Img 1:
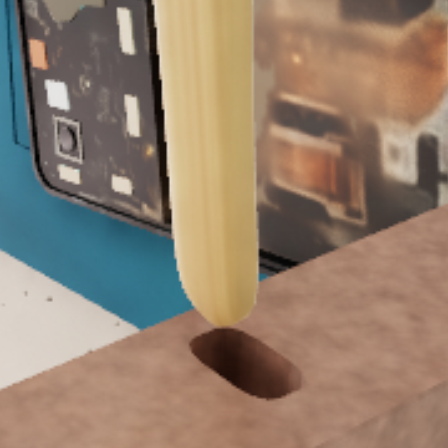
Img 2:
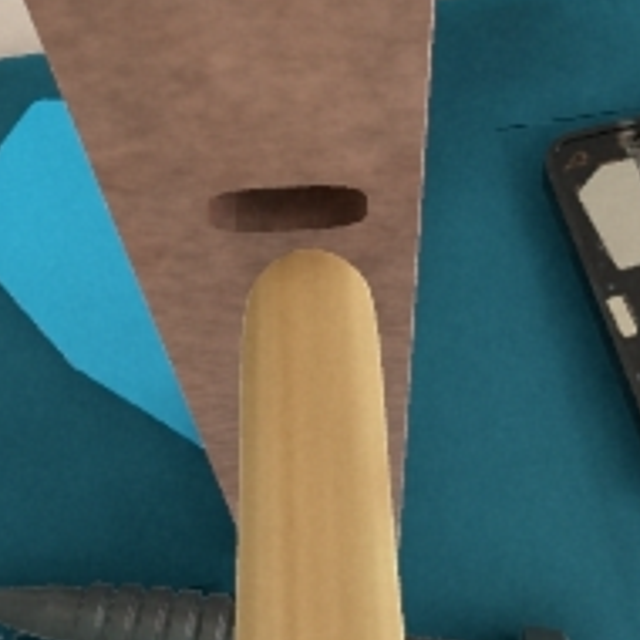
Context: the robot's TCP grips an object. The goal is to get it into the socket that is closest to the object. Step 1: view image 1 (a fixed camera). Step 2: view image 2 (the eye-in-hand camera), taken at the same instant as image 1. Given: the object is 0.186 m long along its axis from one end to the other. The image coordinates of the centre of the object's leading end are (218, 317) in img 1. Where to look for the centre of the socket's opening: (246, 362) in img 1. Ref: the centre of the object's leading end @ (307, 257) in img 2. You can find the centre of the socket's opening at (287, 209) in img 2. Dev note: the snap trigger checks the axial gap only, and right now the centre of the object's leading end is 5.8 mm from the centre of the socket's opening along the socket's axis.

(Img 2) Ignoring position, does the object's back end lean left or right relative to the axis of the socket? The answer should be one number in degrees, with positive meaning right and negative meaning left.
+0.2
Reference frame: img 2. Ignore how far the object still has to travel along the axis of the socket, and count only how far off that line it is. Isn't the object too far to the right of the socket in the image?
Yes
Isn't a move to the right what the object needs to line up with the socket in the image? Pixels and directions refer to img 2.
No
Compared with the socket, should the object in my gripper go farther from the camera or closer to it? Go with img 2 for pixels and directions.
It should go farther from the camera.
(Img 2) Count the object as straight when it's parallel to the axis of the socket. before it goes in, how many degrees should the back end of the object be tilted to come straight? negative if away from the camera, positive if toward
-8.0°
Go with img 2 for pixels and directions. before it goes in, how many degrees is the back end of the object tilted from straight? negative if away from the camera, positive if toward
+8.0°
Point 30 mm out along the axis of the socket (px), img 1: (270, 104)
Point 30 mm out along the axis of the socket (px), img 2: (293, 601)
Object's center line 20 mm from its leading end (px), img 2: (315, 511)
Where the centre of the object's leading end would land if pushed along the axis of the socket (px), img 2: (306, 191)
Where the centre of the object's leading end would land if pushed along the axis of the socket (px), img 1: (214, 363)
